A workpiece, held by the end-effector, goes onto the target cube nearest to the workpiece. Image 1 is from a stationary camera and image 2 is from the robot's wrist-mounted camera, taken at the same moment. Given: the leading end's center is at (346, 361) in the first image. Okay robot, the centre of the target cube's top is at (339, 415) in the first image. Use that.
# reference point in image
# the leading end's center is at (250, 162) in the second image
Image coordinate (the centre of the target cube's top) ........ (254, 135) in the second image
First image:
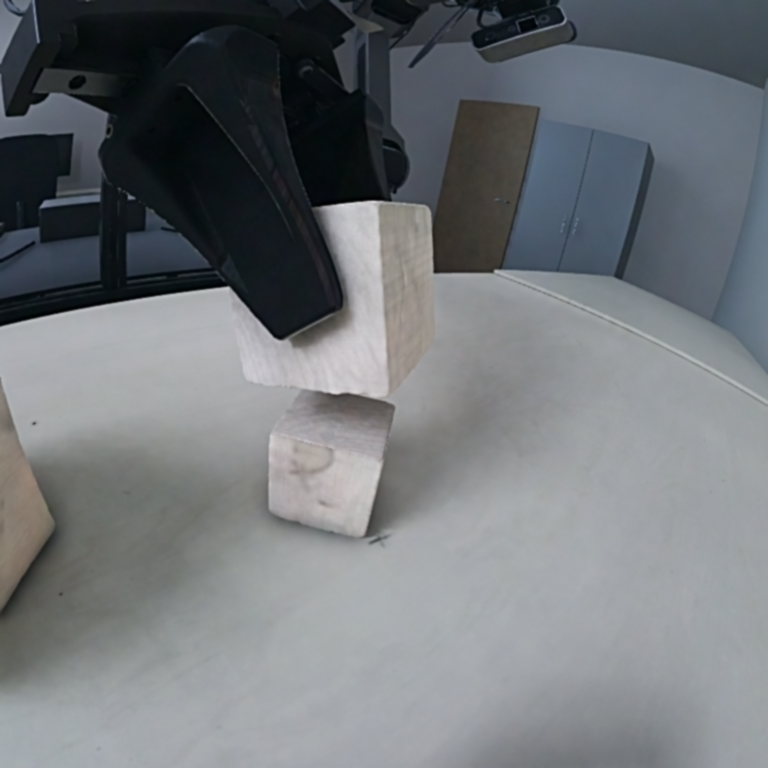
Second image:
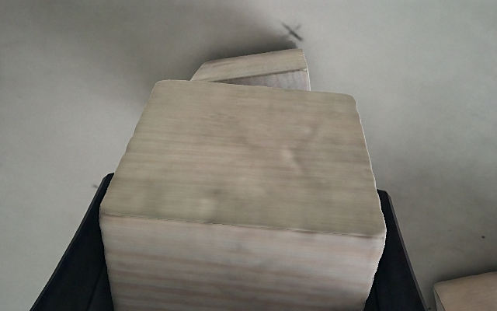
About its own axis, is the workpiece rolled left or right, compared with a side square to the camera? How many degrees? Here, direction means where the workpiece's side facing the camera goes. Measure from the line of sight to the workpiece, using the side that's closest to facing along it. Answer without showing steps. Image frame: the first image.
left, 28°
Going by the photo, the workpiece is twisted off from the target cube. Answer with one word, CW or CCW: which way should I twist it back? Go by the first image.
CCW
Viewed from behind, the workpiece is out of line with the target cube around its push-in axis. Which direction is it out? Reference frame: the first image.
Clockwise
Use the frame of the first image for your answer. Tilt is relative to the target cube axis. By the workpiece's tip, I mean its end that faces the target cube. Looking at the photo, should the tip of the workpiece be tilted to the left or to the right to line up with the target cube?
To the left.
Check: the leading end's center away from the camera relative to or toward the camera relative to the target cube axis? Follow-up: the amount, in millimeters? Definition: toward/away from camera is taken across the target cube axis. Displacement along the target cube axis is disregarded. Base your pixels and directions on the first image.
away, 0.2 mm
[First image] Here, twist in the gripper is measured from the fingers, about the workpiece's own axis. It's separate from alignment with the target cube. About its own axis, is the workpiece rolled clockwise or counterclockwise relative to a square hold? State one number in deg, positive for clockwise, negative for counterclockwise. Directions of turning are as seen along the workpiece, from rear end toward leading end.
1
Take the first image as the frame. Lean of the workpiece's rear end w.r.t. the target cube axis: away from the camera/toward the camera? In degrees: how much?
away, 5°
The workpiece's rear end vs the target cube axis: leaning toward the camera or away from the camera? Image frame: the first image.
away
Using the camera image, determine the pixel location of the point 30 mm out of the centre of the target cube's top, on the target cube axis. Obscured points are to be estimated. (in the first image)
(351, 338)
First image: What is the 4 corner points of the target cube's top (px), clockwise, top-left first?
(304, 380), (397, 402), (384, 460), (269, 431)
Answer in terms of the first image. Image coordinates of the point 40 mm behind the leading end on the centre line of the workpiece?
(335, 239)
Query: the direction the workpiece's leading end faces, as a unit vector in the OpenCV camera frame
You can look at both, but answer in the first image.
[0.06, 0.92, 0.39]
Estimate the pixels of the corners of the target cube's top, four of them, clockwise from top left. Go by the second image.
(184, 85), (308, 67), (321, 183), (207, 196)
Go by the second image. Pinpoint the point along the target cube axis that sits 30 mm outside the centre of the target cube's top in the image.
(249, 173)
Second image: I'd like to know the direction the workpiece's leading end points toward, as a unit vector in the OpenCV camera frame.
[0.06, -0.59, 0.80]
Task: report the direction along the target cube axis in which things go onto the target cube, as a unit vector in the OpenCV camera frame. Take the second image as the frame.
[0.06, -0.36, 0.93]
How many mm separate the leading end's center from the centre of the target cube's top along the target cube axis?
21.7 mm
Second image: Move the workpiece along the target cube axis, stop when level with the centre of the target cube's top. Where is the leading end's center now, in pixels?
(254, 136)
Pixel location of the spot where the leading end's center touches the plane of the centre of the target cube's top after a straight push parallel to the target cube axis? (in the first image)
(338, 415)
